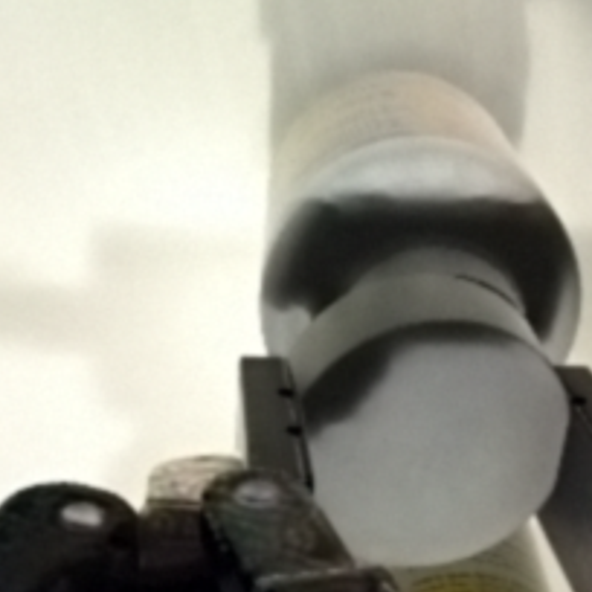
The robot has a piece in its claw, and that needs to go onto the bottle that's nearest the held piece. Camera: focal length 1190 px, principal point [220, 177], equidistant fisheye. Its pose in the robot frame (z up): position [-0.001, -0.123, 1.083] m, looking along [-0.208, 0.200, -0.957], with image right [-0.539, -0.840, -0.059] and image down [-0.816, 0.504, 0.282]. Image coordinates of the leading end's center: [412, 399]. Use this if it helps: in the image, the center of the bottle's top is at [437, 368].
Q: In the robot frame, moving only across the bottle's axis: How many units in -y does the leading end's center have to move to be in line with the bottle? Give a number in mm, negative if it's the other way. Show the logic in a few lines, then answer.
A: Move right ≈ 4.6 mm, along [-0.30, -0.95, 0.00]
Move away from the camera ≈ 2.1 mm, along [-0.95, 0.30, 0.00]
y: 4.6 × -0.95 + 2.1 × 0.3 = -3.7 mm
=> 3.7

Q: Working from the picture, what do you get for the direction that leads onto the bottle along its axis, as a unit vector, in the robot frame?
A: [0.00, 0.00, -1.00]

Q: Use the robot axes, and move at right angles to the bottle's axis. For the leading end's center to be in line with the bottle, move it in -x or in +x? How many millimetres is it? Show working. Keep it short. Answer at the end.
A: Move right ≈ 4.6 mm, along [-0.30, -0.95, 0.00]
Move away from the camera ≈ 2.1 mm, along [-0.95, 0.30, 0.00]
x: 4.6 × -0.3 + 2.1 × -0.95 = -3.4 mm
=> 3.4 mm -x

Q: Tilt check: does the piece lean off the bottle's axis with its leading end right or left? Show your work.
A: Leading end at [412, 399]
10 mm back along its center line: [425, 435]
If it were straight, that would be at [419, 432]
The difference has a component of 5.1 px right
At about 7.39 px/mm, that's 5.1 / 7.39 = 0.7 mm
Its tail end leans asin(0.7 / 10) = 4° that way, so its leading end points left
=> Left

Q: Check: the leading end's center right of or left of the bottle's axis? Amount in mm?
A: 4.6 mm left

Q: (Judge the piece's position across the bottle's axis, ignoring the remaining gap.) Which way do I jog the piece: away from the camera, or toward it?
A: away

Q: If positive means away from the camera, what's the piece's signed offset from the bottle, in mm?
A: -2.1 mm

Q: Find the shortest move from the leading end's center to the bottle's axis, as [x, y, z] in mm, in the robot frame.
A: [-3.4, -3.7, 0.0]
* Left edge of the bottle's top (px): [338, 391]
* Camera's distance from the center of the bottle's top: 18.3 cm
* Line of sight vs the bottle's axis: 27 degrees
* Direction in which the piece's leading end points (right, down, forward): [-0.03, -0.33, 0.94]
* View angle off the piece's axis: 32 degrees
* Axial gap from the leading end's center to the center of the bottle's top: 11.9 mm
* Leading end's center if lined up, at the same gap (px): [446, 404]
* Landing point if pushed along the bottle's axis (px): [405, 363]
